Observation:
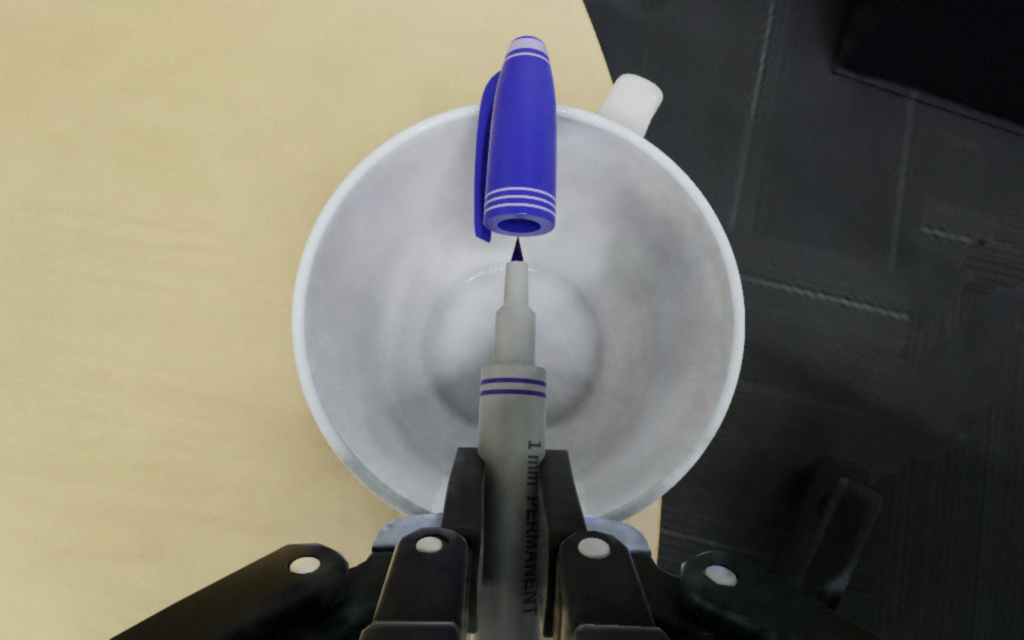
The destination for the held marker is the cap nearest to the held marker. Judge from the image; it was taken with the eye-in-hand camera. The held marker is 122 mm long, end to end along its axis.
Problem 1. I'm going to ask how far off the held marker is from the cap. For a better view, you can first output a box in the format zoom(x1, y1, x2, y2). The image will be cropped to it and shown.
zoom(420, 180, 580, 340)
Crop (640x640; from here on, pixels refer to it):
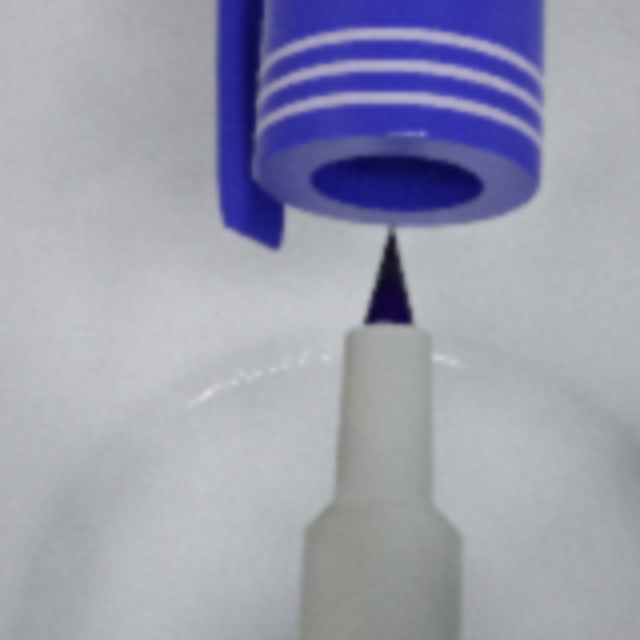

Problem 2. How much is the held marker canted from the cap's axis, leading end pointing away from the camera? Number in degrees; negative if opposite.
5

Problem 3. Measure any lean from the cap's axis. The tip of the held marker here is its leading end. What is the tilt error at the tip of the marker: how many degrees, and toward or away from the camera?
5° away from the camera

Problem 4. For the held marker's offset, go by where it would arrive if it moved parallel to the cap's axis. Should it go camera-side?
Yes.

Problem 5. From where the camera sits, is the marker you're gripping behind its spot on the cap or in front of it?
Behind

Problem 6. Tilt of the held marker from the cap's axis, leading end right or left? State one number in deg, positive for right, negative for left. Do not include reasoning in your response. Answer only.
-1
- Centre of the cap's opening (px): (396, 183)
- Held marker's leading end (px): (392, 221)
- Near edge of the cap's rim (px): (398, 154)
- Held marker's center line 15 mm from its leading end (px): (385, 444)
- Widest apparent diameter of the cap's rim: 174 px
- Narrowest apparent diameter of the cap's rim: 55 px
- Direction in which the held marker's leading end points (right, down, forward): [0.03, -0.97, 0.25]
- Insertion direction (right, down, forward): [0.05, -0.99, 0.16]
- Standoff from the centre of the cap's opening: 2 mm
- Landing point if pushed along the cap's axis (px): (393, 198)
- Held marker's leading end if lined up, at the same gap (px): (395, 206)
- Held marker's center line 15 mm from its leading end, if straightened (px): (381, 449)
